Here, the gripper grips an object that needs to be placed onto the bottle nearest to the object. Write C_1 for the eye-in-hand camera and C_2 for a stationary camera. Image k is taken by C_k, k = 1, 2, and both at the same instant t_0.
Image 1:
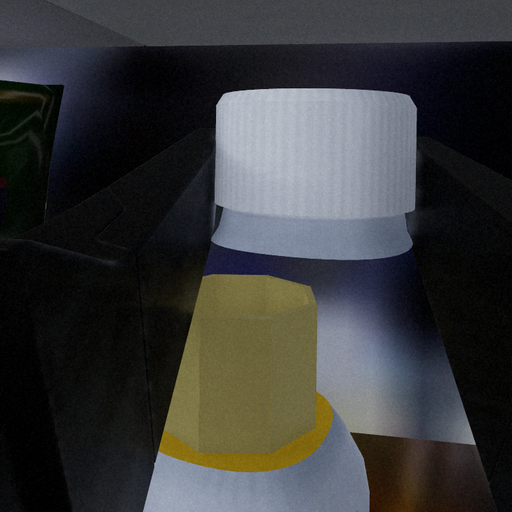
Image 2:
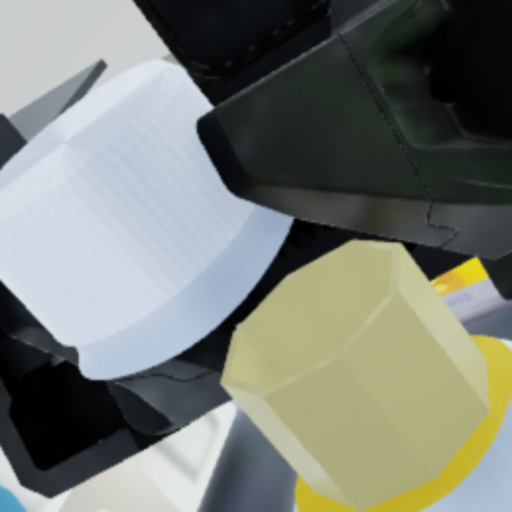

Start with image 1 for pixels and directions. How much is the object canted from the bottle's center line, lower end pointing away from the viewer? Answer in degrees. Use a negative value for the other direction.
-0.7
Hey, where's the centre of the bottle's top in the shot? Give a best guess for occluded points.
(239, 293)
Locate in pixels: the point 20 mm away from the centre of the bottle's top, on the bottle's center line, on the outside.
(240, 190)
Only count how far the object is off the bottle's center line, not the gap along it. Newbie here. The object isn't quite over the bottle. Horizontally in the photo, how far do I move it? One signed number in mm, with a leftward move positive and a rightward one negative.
+13.7 mm
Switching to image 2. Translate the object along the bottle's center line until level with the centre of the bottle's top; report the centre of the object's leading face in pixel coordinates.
(235, 340)
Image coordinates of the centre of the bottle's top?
(309, 314)
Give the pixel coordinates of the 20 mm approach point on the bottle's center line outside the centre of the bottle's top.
(223, 206)
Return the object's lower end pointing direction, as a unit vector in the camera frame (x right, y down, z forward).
[0.59, 0.73, 0.34]
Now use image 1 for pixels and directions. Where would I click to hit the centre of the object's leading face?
(312, 238)
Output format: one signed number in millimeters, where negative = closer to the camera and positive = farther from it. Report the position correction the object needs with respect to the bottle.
2.9
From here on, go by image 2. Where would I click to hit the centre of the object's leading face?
(186, 282)
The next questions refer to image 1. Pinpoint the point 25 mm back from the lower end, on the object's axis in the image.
(314, 104)
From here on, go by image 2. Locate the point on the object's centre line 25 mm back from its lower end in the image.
(71, 150)
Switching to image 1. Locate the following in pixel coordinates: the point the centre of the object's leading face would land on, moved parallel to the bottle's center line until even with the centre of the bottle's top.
(311, 300)
